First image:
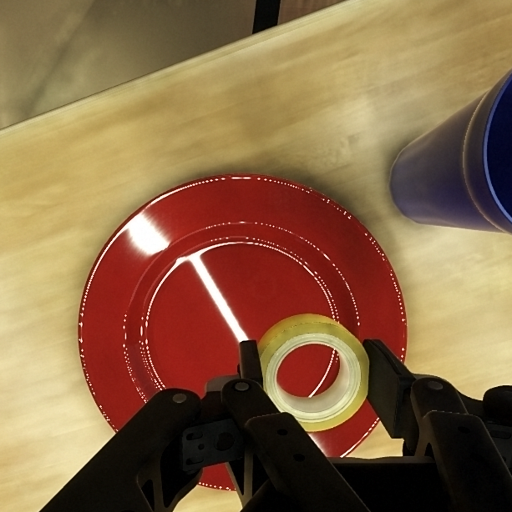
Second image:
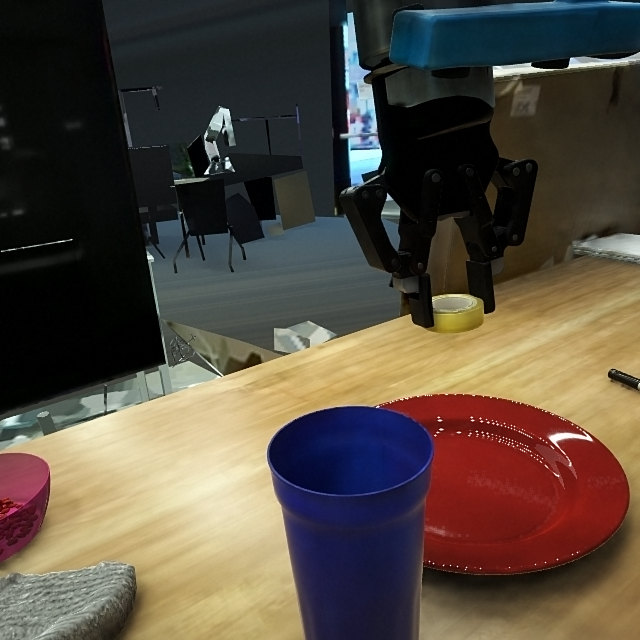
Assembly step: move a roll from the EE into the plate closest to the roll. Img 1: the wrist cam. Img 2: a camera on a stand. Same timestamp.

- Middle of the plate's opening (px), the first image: (239, 342)
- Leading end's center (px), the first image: (305, 365)
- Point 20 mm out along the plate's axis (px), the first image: (238, 350)
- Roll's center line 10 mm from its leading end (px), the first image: (310, 374)
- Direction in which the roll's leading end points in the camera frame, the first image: [0.00, -0.21, 0.98]
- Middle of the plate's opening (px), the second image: (461, 467)
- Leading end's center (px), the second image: (451, 322)
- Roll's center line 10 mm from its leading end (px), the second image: (451, 309)
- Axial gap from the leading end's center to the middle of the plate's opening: 150.9 mm
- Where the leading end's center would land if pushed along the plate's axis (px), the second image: (451, 498)
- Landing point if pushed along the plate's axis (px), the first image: (278, 301)
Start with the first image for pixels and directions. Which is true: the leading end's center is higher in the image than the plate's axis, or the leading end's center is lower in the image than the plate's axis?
Higher
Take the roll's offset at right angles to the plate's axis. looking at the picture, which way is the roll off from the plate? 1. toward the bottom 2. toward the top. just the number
2
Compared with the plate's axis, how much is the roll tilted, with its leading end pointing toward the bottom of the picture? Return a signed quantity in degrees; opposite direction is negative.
-1
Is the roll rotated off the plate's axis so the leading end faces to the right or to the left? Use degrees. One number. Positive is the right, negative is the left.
-3
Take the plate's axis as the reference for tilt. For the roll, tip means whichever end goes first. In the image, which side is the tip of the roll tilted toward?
Left
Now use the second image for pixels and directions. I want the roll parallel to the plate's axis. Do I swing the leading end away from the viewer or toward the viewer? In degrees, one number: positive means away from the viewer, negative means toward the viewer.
-1
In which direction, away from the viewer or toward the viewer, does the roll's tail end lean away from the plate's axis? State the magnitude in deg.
Toward, 1°
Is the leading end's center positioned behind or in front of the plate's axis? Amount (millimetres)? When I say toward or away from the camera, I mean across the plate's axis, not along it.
In front, 45.1 mm
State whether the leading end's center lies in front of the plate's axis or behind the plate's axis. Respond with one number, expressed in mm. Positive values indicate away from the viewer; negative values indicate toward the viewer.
-45.1
